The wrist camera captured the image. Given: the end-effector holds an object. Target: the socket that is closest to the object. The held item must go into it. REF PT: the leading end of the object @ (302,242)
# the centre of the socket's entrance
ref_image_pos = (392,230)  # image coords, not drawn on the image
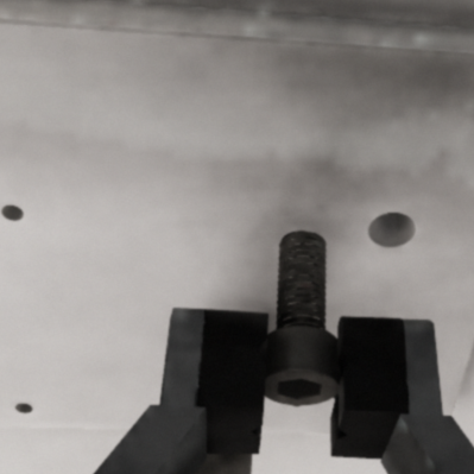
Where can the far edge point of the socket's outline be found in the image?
(392,247)
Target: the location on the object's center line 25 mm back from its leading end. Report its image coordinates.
(300,370)
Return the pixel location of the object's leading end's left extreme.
(279,243)
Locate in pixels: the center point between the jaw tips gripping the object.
(301,324)
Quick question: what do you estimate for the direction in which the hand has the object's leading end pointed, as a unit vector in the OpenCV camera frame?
[-0.03, -0.81, 0.58]
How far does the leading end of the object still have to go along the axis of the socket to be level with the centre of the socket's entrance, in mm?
9.9 mm
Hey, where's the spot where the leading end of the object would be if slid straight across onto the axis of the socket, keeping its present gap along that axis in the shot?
(396,267)
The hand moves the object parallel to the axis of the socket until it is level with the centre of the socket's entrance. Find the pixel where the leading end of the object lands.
(303,205)
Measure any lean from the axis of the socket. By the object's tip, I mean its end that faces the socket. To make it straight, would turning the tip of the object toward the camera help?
No
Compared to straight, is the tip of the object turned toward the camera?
Yes
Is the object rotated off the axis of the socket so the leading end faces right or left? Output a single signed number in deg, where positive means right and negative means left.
1
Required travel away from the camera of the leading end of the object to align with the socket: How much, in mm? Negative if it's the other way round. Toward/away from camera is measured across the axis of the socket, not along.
7.5
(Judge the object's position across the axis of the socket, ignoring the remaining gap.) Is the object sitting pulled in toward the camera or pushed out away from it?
Pulled in toward the camera, 7.5 mm.
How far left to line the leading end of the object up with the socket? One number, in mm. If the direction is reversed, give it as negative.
-16.5
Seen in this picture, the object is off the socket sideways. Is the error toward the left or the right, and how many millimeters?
Toward the left, 16.5 mm
